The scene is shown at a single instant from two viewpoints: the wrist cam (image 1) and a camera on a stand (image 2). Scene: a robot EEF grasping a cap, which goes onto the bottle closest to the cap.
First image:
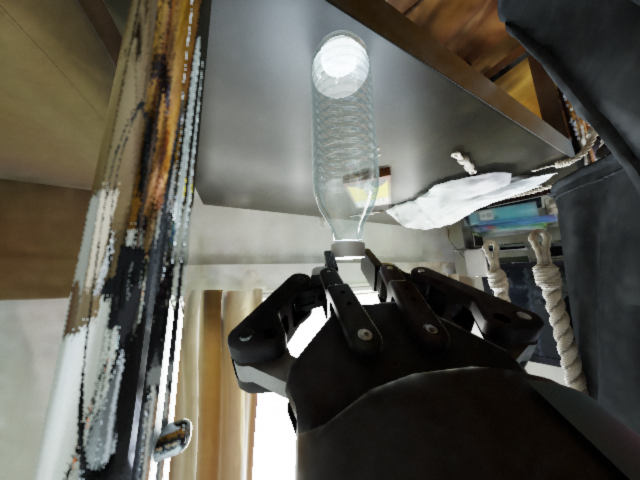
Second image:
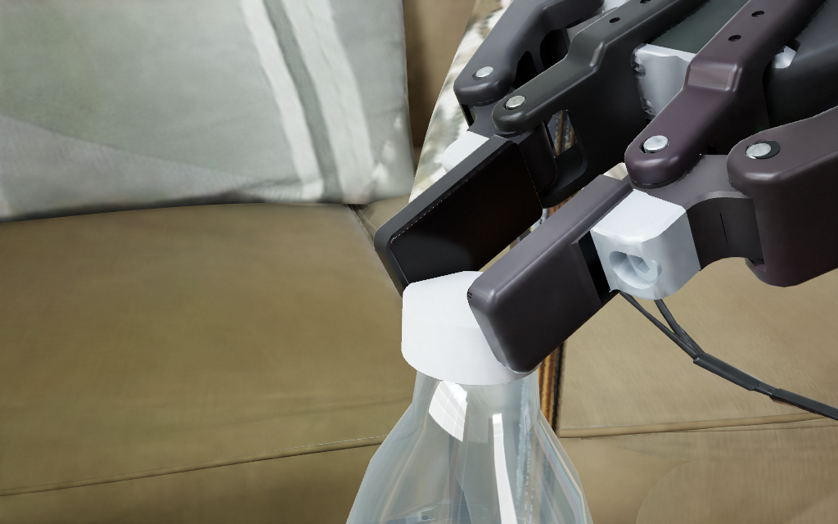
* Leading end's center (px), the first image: x=347, y=244
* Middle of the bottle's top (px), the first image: x=347, y=240
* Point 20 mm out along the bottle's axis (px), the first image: x=348, y=264
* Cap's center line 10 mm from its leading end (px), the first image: x=348, y=255
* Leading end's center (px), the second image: x=471, y=350
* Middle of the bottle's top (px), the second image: x=478, y=360
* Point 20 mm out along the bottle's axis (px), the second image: x=482, y=272
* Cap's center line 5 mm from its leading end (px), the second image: x=473, y=328
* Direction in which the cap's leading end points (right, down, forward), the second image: [-0.03, 0.93, 0.35]
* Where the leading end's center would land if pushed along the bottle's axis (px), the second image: x=471, y=362
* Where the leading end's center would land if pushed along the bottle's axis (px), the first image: x=347, y=241
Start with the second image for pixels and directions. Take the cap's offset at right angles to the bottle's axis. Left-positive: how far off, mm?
1.4 mm
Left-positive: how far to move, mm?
-1.4 mm
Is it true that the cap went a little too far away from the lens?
No
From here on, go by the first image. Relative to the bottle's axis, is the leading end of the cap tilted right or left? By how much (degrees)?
0 degrees
